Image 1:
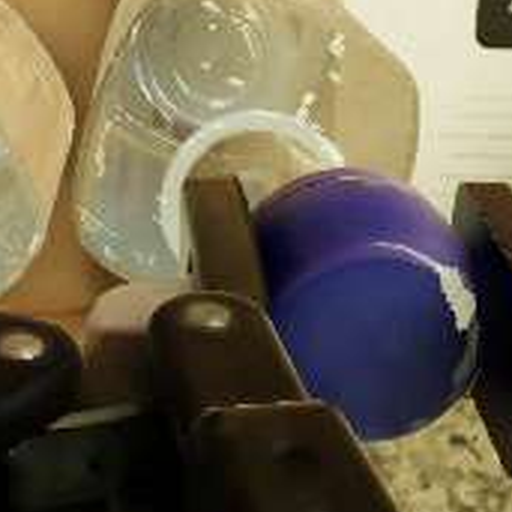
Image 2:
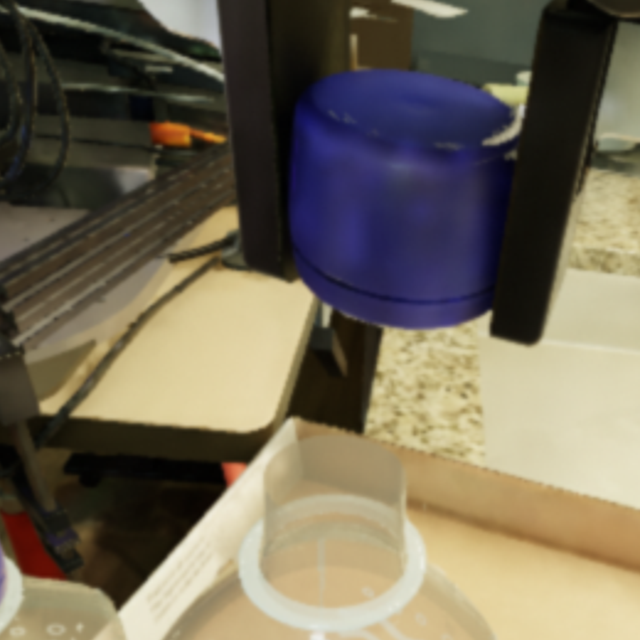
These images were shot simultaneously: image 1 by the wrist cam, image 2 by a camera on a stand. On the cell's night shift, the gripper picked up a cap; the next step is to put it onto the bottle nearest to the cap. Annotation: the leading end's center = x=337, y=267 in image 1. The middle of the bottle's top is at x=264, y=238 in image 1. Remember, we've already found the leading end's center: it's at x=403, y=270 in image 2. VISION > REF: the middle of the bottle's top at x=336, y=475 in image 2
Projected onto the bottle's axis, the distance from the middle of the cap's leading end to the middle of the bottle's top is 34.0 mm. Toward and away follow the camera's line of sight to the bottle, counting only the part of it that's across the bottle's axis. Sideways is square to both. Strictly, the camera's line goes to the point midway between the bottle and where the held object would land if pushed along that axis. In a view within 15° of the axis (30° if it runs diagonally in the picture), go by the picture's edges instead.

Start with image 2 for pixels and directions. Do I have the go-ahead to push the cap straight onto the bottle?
No. Swing the cap's back end 9 deg away from the camera, pivoting on its leading end. Move the cap 8 mm left and 4 mm towards the camera. Then push it straight on.
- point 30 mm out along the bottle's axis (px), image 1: x=283, y=304
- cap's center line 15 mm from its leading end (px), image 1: x=360, y=323
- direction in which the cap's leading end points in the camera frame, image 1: [-0.03, -0.42, 0.91]
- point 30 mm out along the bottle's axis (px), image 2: x=340, y=304
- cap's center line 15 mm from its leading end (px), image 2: x=413, y=163
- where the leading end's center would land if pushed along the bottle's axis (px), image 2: x=387, y=462
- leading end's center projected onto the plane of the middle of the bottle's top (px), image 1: x=308, y=197
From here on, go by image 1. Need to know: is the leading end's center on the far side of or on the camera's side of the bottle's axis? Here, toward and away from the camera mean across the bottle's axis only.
camera's side
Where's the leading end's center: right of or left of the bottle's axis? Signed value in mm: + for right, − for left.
8
